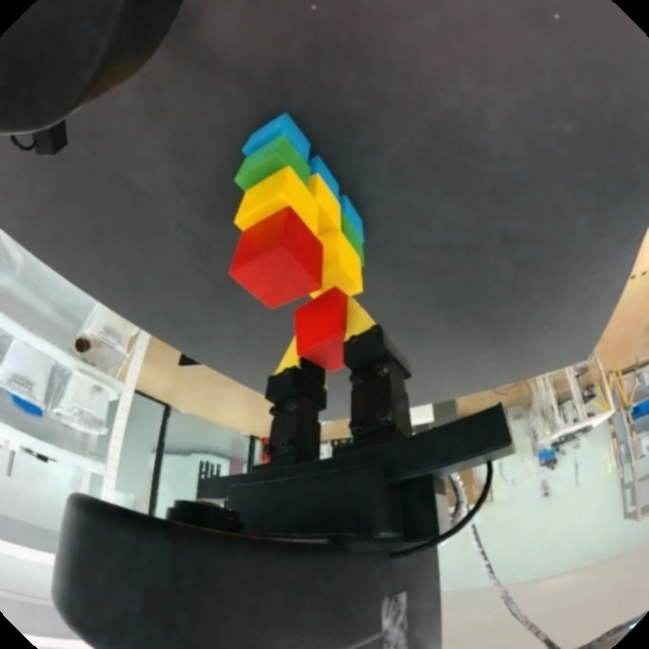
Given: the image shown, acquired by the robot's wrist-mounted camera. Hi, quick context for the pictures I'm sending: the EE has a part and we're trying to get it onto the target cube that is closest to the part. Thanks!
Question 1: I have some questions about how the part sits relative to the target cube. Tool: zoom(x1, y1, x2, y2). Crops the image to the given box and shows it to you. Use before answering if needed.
zoom(240, 230, 400, 390)
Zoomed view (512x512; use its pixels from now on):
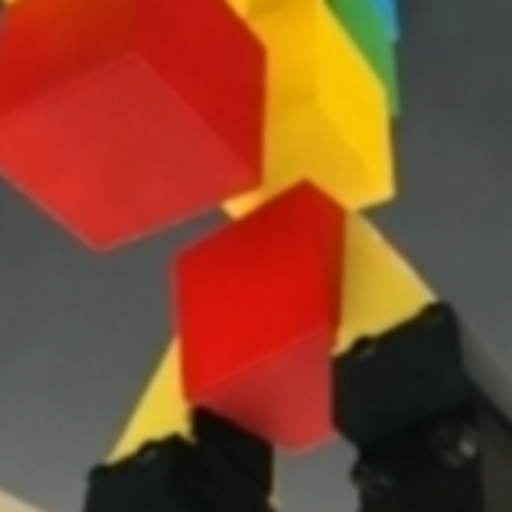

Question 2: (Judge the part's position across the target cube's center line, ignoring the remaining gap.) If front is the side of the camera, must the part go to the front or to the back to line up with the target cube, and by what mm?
To the front, 4.3 mm.

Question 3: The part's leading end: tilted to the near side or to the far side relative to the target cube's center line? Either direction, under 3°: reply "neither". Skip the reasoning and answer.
neither

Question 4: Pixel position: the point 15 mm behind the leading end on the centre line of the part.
[299, 323]

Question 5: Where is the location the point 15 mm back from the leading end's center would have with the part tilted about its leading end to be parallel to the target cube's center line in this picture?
[289, 324]

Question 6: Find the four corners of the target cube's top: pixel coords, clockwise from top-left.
[170, 158], [319, 98], [396, 199], [258, 245]

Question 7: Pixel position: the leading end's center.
[289, 253]

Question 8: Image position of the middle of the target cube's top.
[286, 178]

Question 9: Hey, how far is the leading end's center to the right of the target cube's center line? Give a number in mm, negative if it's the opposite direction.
0.7

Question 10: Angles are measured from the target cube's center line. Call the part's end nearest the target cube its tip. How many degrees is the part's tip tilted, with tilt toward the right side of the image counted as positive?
-7°

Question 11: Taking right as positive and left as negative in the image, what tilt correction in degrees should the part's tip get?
7°

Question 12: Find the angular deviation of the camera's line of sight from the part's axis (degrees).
53

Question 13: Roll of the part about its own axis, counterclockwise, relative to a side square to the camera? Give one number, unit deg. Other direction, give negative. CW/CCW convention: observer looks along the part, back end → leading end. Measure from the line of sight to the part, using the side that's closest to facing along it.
33

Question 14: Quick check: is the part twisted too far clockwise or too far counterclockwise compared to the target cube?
counterclockwise

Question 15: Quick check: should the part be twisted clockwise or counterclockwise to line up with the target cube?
clockwise

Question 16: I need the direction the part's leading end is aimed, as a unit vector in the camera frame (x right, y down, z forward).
[-0.10, -0.82, 0.57]

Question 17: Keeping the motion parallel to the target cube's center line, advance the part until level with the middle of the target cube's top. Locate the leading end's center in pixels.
[290, 193]
